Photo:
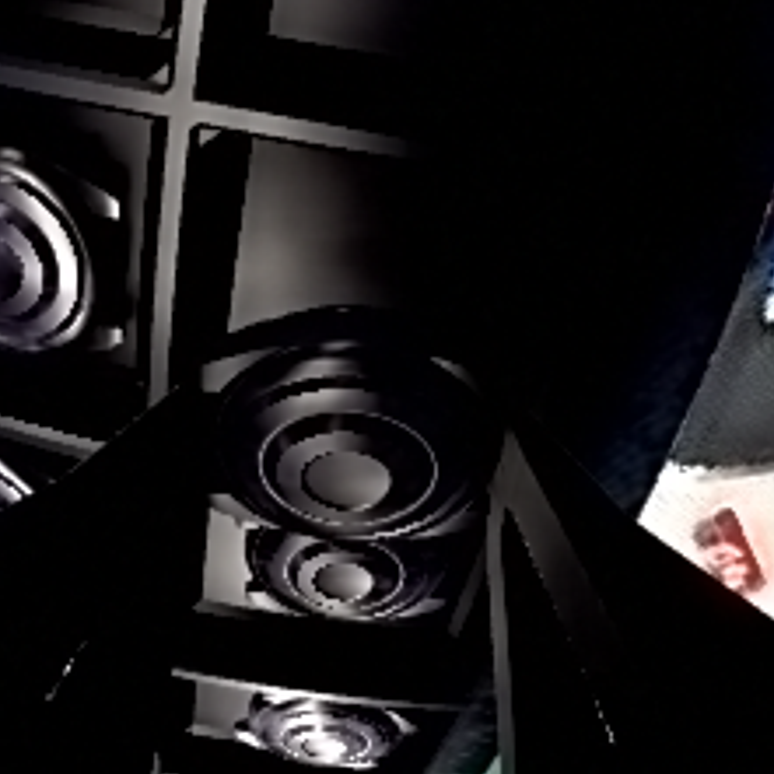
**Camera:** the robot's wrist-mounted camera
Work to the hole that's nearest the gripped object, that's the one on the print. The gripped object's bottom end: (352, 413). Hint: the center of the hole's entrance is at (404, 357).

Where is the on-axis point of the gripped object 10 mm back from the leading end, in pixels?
(348, 466)
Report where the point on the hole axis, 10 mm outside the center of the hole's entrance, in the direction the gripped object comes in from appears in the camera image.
(406, 398)
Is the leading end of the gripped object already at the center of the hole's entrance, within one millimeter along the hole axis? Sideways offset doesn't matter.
no
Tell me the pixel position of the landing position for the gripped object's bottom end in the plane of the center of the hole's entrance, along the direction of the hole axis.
(354, 375)
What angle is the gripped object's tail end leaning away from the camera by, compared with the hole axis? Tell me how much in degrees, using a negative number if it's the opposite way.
6
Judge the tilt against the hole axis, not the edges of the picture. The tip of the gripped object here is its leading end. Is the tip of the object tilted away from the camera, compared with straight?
No
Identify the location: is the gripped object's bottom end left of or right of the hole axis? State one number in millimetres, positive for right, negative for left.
-7.2
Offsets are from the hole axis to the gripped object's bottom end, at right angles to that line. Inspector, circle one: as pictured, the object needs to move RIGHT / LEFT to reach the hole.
Right
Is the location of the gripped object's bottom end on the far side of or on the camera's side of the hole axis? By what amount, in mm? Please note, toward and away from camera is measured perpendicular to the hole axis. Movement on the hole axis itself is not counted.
3.2 mm to the far side
